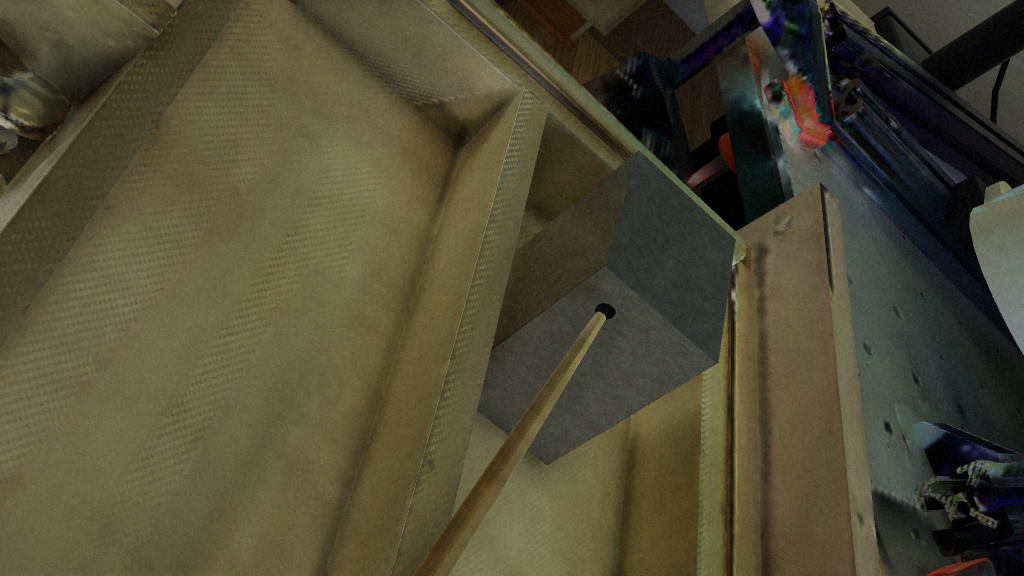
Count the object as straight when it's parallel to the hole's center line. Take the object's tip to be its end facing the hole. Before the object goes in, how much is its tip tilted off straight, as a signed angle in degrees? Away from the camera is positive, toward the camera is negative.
-4°
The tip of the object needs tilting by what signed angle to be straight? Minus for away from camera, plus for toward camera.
-4°
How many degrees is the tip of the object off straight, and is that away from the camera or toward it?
4°, toward the camera
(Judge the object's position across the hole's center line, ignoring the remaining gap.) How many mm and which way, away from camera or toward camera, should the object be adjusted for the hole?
7.3 mm away from the camera.
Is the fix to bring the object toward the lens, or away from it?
Away from the lens, 7.3 mm.
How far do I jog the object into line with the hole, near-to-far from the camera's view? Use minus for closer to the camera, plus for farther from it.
+7.3 mm
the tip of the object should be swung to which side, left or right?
left
